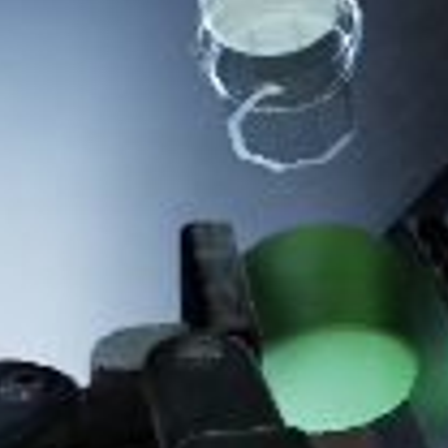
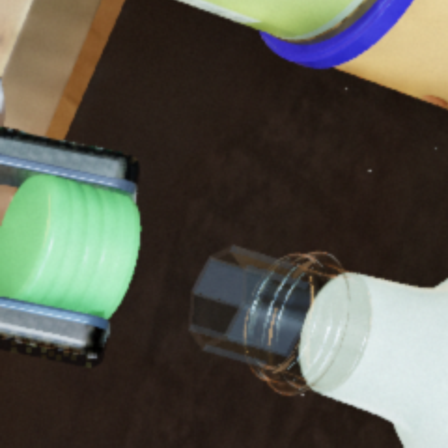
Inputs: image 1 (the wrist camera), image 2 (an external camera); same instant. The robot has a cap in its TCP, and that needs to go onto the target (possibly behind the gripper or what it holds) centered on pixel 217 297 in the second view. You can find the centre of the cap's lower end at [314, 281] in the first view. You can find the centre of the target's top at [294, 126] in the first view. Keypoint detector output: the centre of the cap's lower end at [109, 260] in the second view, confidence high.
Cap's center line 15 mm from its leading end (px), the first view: [327, 367]
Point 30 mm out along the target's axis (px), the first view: [319, 291]
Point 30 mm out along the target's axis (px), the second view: [81, 256]
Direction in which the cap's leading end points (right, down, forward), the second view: [0.83, 0.27, 0.48]
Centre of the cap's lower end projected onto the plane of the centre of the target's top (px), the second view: [227, 296]
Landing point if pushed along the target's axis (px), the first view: [292, 141]
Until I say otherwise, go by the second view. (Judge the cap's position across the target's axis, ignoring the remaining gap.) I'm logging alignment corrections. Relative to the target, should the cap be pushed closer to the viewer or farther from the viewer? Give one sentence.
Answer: It should be pushed farther from the viewer.
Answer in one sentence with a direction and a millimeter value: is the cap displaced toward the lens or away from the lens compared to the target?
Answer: It is displaced 3.3 mm toward the lens.
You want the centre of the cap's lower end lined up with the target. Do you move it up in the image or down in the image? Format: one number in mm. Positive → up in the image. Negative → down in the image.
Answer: -0.7
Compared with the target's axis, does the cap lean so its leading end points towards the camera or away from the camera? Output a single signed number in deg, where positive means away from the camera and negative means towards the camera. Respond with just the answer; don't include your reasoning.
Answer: -5.5
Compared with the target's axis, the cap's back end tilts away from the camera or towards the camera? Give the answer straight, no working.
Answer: Away
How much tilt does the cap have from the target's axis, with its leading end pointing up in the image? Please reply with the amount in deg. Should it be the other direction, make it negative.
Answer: 1.5
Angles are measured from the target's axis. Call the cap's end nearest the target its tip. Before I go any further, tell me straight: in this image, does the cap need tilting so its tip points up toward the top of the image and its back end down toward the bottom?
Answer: No
